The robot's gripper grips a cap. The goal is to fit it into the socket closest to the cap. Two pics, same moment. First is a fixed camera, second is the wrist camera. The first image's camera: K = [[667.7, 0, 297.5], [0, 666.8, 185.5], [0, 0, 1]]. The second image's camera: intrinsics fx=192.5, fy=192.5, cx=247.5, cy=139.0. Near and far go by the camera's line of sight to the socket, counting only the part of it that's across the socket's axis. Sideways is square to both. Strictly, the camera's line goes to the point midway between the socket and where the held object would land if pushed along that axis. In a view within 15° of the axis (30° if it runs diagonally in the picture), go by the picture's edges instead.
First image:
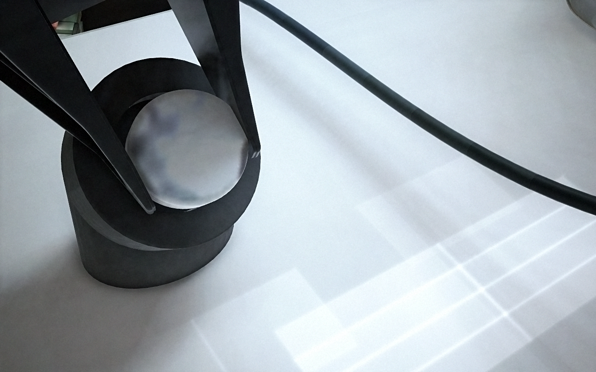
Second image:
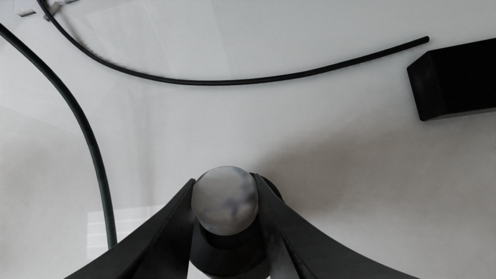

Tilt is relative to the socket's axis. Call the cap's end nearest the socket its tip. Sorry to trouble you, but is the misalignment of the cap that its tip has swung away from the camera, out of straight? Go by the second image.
Yes

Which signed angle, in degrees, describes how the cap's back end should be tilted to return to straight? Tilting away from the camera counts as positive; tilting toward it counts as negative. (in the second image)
+8.0°

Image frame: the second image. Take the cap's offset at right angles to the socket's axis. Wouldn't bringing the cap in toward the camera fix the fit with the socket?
Yes

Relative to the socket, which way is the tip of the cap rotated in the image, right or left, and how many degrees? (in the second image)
Left, 8.5 degrees

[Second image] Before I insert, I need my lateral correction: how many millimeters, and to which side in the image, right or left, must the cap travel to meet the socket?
1 mm, left

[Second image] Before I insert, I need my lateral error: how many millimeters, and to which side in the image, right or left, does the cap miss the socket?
1 mm, right
